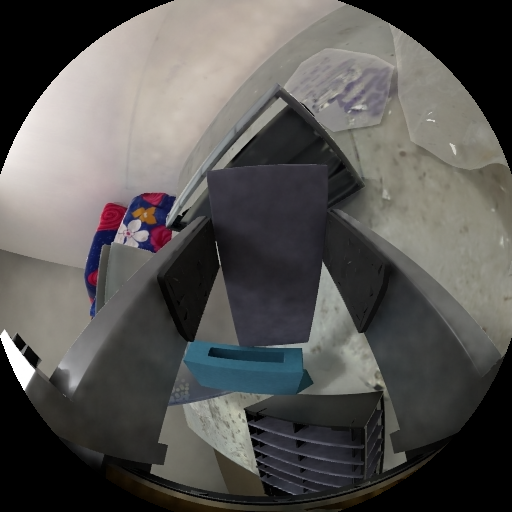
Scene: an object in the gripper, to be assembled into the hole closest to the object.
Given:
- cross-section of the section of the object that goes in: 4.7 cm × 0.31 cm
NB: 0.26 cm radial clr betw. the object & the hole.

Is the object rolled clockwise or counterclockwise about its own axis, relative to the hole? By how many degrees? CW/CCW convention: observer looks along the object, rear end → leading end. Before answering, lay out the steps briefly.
Across its leading end, its midline runs from (239, 345) to (307, 341)
Matched to the hole, that would run from (240, 342) to (308, 344)
So it's rolled about 6° counterclockwise
So: 6 degrees counterclockwise
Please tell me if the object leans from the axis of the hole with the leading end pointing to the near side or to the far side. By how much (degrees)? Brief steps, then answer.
Leading end at (274, 344)
50 mm back along its center line: (273, 288)
If it were straight, that would be at (275, 287)
The difference has a component of 0.7 px to the near side
At about 1.26 px/mm, that's 0.7 / 1.26 = 0.6 mm
Its rear end leans asin(0.6 / 50) = 1° that way, so its leading end points to the far side
So: 1 degree to the far side
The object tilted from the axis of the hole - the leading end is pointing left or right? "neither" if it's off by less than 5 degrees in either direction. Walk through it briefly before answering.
Leading end at (274, 344)
50 mm back along its center line: (273, 288)
If it were straight, that would be at (275, 287)
The difference has a component of 1.9 px left
At about 2.0 px/mm, that's 1.9 / 2.0 = 1.0 mm
Its rear end leans asin(1.0 / 50) = 1° that way, so its leading end points right
So: neither
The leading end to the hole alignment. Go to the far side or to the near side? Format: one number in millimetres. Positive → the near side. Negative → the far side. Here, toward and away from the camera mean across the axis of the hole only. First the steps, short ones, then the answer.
Leading end at (274, 344), hole at (245, 355)
Gap along the axis ≈ 3.3 mm
Pushed straight in, it lands at (273, 347)
Its miss has a component of 6.5 px to the far side
Scale that way ≈ 1.2 px/mm
Offset = 6.5 / 1.2 = 5.4 mm
So: 5.4
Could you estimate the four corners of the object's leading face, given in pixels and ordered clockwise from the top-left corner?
(239, 344), (307, 339), (308, 342), (239, 347)
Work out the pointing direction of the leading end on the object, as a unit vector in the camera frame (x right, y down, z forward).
[0.07, 0.87, 0.49]
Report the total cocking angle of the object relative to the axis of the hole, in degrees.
1
